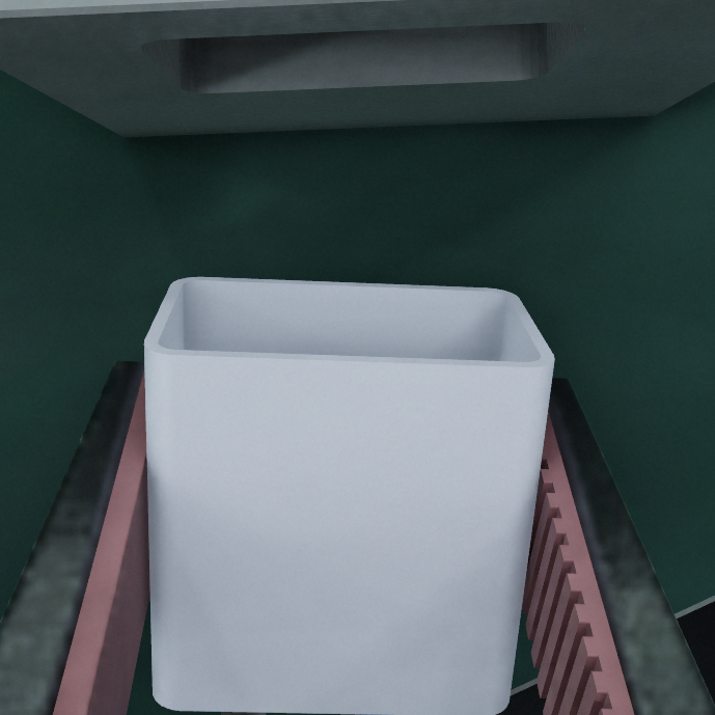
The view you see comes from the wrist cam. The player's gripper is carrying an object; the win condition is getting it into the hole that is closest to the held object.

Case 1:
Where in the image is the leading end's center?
(348, 317)

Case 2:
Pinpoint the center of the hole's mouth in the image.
(362, 62)

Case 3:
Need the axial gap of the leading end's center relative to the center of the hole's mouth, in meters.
0.032 m

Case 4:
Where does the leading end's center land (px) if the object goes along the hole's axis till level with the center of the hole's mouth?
(339, 63)

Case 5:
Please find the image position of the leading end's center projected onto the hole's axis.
(371, 316)

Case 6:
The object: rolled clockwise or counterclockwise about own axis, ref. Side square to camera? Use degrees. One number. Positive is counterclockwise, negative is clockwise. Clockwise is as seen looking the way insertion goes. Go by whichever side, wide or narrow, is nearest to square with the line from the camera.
-3

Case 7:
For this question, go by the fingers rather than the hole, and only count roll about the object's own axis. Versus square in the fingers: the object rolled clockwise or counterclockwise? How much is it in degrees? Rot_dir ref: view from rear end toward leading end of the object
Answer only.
0°

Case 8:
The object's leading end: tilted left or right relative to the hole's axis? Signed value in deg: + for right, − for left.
5

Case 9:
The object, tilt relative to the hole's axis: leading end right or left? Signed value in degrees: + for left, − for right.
-5

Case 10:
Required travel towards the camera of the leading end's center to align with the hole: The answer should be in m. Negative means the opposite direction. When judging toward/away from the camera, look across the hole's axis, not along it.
0.000

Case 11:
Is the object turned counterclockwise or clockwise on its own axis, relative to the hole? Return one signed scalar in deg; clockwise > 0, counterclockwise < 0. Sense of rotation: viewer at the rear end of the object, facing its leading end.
3

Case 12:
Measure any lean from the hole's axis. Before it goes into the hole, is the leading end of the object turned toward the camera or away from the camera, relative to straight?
toward

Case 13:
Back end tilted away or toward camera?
away
